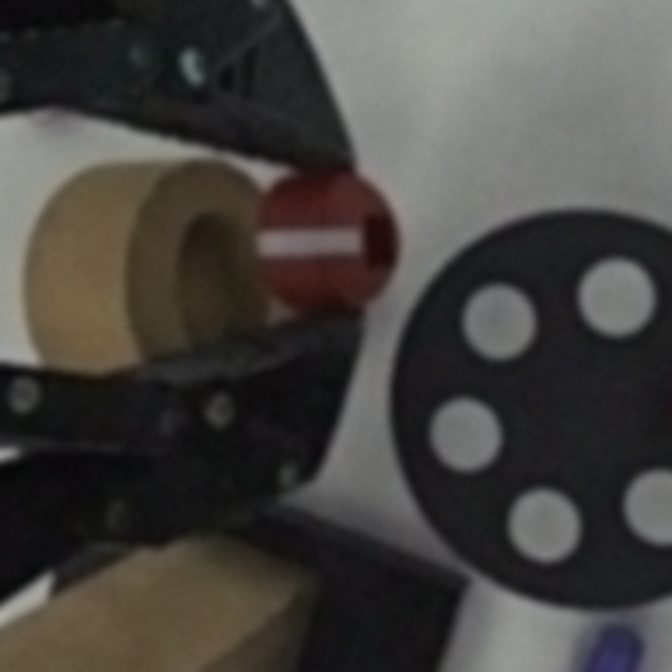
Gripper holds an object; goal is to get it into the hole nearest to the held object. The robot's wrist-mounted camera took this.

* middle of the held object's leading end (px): (299, 243)
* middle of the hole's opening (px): (225, 289)
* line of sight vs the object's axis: 52°
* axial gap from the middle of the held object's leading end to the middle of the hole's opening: 21 mm
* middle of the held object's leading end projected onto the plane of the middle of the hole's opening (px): (221, 246)
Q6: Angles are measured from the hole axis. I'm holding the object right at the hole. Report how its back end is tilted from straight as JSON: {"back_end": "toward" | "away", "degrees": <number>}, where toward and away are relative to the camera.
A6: {"back_end": "toward", "degrees": 8}
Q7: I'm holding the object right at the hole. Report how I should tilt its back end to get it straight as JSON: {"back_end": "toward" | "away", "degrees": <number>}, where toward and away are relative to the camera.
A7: {"back_end": "away", "degrees": 8}
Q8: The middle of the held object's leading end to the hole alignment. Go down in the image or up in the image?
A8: down
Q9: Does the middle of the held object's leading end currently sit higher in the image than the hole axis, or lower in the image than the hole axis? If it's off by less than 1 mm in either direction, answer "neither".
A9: higher
